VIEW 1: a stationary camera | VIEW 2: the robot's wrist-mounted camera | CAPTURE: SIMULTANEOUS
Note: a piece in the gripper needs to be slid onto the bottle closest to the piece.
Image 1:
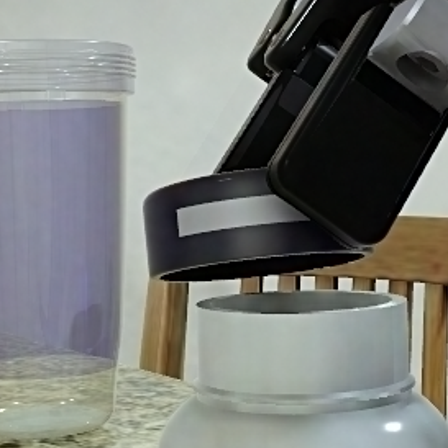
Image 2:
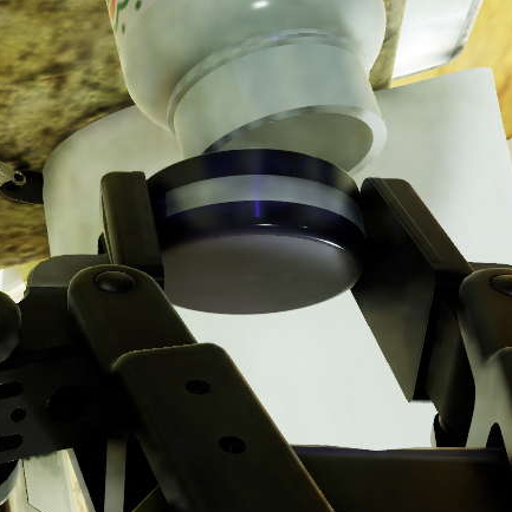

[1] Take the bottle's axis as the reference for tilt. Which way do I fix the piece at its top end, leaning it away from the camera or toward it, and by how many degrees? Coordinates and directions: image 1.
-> Toward the camera, 9.7°
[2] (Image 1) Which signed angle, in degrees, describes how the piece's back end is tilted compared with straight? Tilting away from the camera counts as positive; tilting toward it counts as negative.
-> +9.7°
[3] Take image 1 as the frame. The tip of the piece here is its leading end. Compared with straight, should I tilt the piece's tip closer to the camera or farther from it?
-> Farther from the camera.
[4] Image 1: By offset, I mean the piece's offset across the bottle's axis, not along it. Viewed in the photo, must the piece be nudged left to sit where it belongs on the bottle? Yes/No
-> No
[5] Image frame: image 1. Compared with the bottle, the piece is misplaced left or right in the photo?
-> Left
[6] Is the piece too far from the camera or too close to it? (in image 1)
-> Too far from the camera, by 6.6 mm.
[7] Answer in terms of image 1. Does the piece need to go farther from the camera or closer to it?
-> Closer to the camera, by 6.6 mm.
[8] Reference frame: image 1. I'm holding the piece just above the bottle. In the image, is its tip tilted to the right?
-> Yes
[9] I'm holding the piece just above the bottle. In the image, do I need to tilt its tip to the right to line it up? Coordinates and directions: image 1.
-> No
